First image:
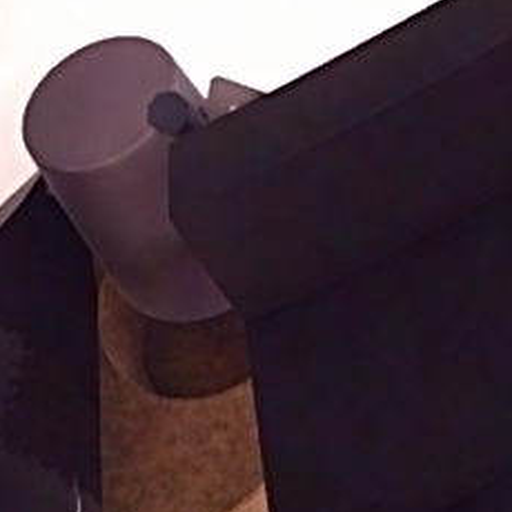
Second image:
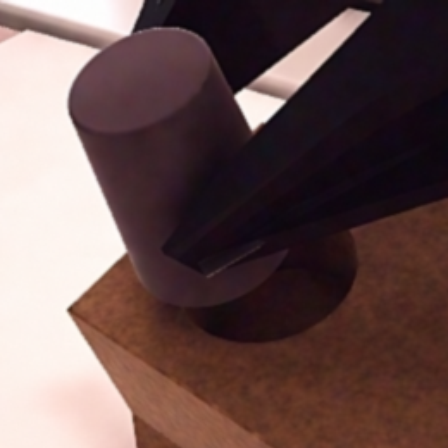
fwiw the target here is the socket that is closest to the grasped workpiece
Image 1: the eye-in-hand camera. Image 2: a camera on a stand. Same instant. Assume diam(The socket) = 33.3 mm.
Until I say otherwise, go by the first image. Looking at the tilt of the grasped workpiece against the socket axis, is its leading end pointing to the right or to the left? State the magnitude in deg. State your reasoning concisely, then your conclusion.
Leading end at [194, 234]
30 mm back along its center line: [111, 121]
If it were straight, that would be at [119, 132]
The difference has a component of 8.8 px to the left
At about 7.44 px/mm, that's 8.8 / 7.44 = 1.2 mm
Its rear end leans asin(1.2 / 30) = 2° that way, so its leading end points to the right
Answer: 2 degrees right
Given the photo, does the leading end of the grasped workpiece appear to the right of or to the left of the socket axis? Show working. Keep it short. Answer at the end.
Leading end at [194, 234], socket at [192, 299]
Gap along the axis ≈ 7.7 mm
Pushed straight in, it lands at [209, 254]
Its miss has a component of 17.3 px to the right
Scale that way ≈ 5.98 px/mm
Offset = 17.3 / 5.98 = 2.9 mm
Answer: right
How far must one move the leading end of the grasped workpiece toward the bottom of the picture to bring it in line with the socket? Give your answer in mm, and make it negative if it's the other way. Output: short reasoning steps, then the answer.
Leading end at [194, 234], socket at [192, 299]
Gap along the axis ≈ 7.7 mm
Pushed straight in, it lands at [209, 254]
Its miss has a component of 42.7 px toward the top of the picture
Scale that way ≈ 5.63 px/mm
Offset = 42.7 / 5.63 = 7.6 mm
Answer: 7.6
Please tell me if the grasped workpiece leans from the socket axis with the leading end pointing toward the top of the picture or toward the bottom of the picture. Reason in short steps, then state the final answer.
Leading end at [194, 234]
30 mm back along its center line: [111, 121]
If it were straight, that would be at [119, 132]
The difference has a component of 13.4 px toward the top of the picture
At about 6.62 px/mm, that's 13.4 / 6.62 = 2.0 mm
Its rear end leans asin(2.0 / 30) = 4° that way, so its leading end points toward the bottom of the picture
Answer: down
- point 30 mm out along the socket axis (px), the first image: [117, 217]
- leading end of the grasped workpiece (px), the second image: [211, 237]
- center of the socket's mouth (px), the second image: [264, 267]
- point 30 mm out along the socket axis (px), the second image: [227, 135]
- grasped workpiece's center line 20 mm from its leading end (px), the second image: [173, 155]
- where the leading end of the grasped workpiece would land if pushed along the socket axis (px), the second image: [221, 266]
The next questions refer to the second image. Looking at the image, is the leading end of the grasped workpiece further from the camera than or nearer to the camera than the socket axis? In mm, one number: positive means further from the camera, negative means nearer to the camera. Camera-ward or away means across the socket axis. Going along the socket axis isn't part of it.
3.4
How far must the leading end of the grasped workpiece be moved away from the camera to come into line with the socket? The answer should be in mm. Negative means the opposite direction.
-3.4
